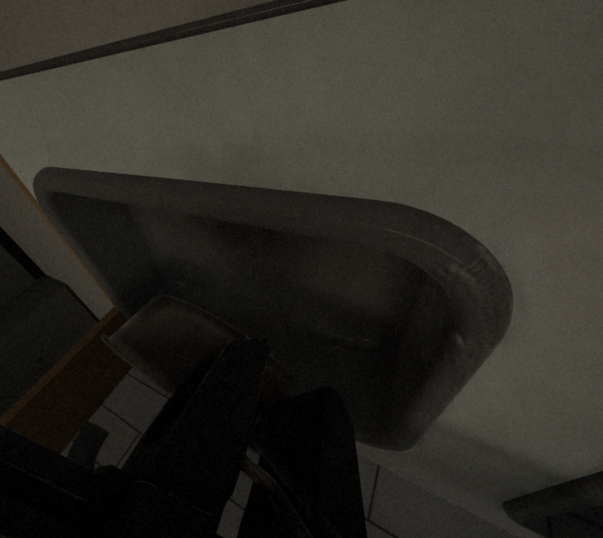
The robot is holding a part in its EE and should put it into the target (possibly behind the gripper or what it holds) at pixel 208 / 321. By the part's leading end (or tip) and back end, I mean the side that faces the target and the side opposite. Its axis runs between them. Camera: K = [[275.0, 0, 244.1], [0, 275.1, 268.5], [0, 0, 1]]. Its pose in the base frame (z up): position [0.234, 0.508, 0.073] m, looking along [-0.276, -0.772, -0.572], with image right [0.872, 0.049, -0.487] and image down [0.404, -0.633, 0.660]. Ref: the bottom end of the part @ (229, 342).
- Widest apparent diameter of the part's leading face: 169 px
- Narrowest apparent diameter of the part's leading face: 28 px
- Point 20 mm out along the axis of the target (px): (189, 348)
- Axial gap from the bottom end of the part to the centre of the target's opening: 14 mm
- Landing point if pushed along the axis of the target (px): (243, 320)
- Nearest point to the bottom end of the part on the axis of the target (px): (194, 340)
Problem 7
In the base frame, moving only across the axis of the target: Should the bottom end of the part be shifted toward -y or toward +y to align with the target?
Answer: -y
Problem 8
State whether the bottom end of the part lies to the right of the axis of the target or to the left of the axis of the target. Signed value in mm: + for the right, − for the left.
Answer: +16
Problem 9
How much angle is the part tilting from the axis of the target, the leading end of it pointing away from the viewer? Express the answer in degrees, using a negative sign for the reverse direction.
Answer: -12
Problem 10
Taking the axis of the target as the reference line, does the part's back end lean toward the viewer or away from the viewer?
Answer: Away
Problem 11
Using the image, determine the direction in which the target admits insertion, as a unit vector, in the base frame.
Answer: [0.00, 0.00, -1.00]
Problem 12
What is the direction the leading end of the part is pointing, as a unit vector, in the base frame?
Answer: [0.04, 0.20, -0.98]
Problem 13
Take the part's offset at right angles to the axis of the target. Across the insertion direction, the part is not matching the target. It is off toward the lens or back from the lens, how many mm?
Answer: Toward the lens, 28 mm.
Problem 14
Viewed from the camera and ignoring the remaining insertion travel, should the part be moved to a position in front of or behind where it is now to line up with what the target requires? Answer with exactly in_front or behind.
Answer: behind
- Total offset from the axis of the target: 33 mm
